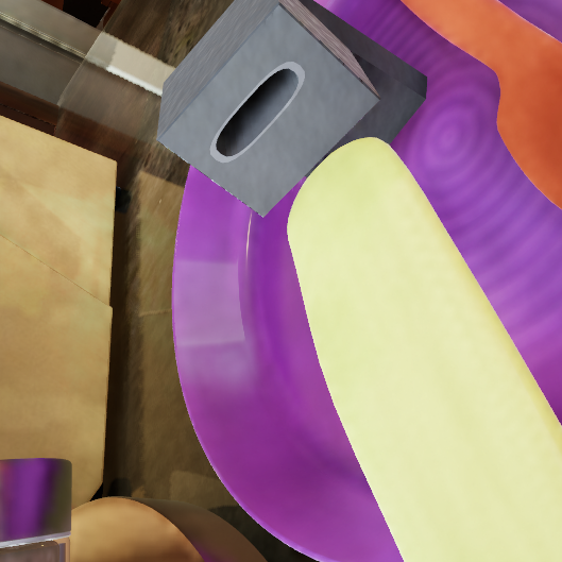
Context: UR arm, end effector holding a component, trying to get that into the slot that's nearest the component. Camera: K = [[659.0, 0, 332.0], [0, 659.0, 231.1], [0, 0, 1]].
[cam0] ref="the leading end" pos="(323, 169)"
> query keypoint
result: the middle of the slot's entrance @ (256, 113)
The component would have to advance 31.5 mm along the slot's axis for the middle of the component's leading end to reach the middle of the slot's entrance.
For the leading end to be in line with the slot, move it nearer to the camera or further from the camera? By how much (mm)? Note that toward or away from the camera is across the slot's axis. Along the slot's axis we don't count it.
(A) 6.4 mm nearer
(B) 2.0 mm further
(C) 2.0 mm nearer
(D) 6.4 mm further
B
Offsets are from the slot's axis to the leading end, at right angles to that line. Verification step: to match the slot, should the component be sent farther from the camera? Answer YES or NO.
YES
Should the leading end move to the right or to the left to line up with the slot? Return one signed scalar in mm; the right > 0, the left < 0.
-8.1
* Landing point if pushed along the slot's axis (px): (296, 92)
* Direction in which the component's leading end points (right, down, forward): [-0.23, -0.52, 0.83]
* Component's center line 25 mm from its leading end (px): (371, 265)
